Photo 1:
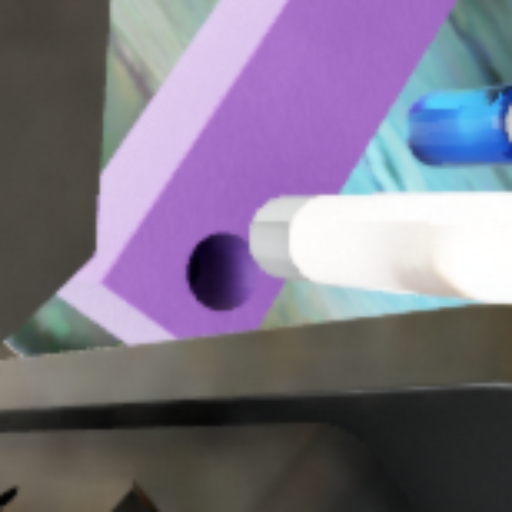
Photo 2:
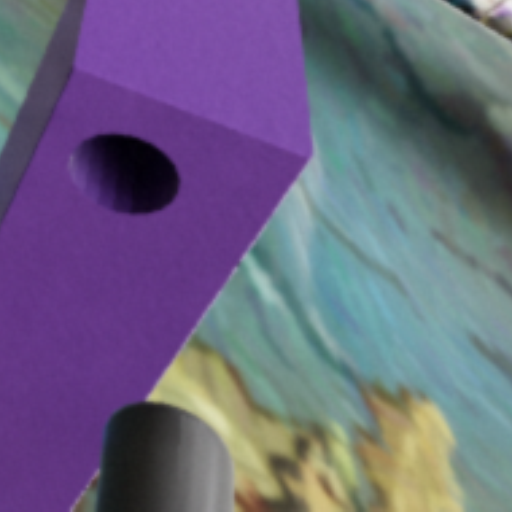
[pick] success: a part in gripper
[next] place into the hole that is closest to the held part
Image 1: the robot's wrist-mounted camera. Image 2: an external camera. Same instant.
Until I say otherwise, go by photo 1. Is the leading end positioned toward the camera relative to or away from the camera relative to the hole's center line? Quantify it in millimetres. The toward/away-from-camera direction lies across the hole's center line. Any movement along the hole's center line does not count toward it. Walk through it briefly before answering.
Photo 1: leading end at (280, 237), hole at (223, 271)
Photo 2: leading end at (167, 434), hole at (123, 174)
Let g be the gap along the axis, d the offset away from photo 1's camera, and s the offset downward in photo 1
s ≈ -5.7 mm
In photo 1 it looks 8.0 mm out along the axis: 0.41 g + 0.91 d + 0.03 s = 8.0
In photo 2 it looks 24.5 mm out along the axis: 0.67 g + 0.22 d - 0.71 s = 24.5
Solving: g = 32.4 mm, d = -5.6 mm
Answer: toward, 5.6 mm
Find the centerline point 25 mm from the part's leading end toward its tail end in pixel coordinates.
(363, 241)
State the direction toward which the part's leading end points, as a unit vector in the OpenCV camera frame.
[-0.45, 0.10, 0.89]
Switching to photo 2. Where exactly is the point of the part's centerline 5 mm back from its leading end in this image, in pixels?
(165, 478)
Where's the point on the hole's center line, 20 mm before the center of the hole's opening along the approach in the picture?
(109, 294)
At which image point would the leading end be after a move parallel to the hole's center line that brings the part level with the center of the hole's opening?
(179, 209)
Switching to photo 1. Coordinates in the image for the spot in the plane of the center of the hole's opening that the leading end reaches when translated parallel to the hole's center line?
(194, 236)
